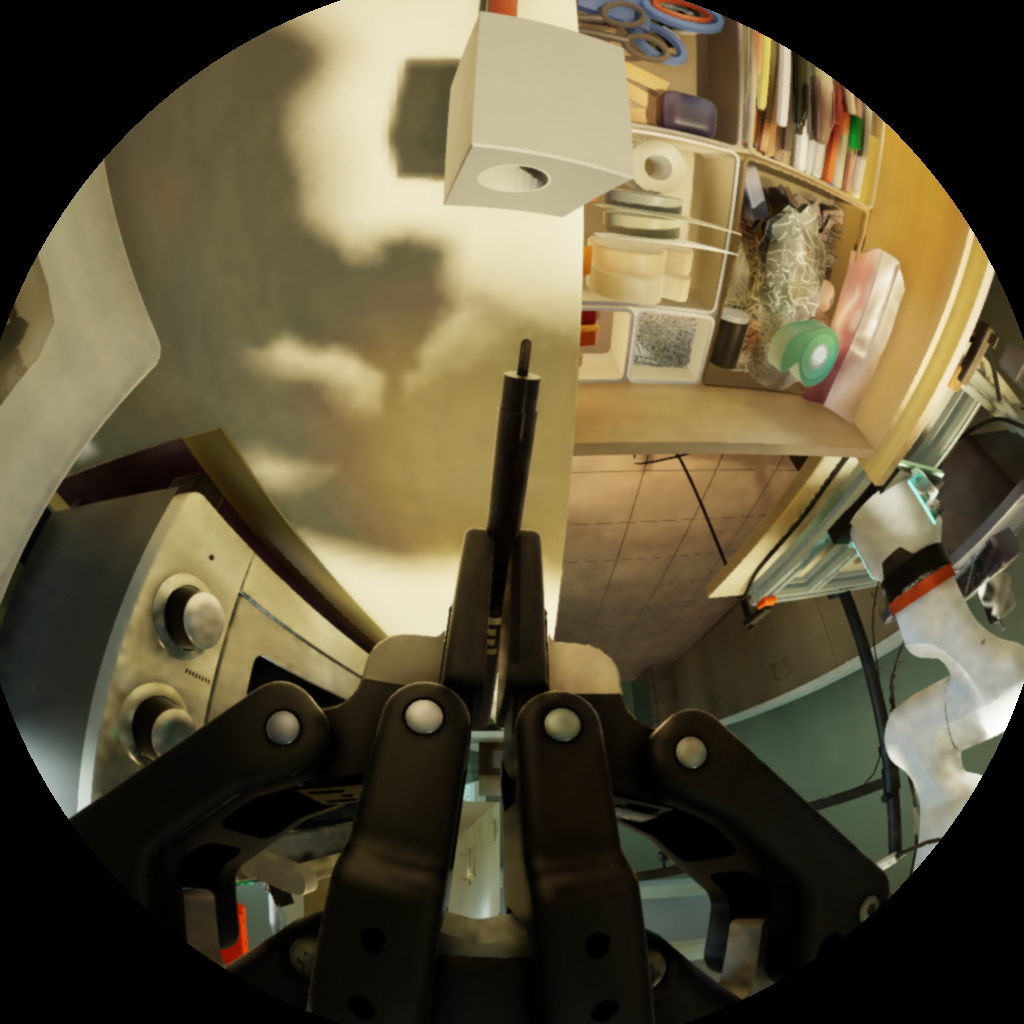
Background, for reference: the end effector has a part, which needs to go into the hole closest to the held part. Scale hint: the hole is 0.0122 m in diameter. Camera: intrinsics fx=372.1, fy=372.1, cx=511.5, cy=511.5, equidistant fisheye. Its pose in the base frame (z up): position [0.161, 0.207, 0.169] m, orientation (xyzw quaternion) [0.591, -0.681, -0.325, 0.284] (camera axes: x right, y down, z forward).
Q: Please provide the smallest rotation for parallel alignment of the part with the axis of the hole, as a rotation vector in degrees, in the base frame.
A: [3, 6, 5]
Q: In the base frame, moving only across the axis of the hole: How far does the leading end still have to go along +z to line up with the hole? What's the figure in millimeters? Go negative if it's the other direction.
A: -4.1
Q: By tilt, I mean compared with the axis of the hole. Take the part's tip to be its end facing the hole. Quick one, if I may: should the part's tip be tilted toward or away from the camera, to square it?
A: Away
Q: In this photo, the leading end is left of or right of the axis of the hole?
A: right
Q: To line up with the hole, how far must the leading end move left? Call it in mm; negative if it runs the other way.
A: 2.6
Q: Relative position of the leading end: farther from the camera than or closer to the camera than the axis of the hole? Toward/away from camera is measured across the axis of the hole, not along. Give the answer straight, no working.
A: closer
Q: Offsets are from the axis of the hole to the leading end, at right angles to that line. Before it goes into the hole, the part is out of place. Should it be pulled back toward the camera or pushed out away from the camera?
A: Pushed out
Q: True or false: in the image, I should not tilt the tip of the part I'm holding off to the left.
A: False
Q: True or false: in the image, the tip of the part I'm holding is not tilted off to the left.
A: True
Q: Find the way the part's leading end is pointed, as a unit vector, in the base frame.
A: [0.92, -0.24, -0.32]
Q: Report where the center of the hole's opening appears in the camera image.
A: (514, 179)
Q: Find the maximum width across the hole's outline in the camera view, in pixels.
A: 68
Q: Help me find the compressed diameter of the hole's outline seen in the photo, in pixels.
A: 26
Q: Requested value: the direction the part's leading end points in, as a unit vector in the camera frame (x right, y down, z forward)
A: [0.11, -0.84, -0.53]
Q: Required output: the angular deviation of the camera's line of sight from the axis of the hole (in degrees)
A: 65
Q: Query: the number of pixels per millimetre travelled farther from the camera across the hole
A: 2.1
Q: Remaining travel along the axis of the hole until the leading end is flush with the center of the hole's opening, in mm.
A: 31.3 mm
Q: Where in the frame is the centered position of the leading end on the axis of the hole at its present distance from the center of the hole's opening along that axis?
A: (511, 338)
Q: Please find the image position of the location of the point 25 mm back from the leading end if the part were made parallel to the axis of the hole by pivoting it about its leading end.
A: (523, 478)
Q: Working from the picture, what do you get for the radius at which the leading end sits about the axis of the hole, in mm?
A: 5.1
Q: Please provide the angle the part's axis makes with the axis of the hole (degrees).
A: 8
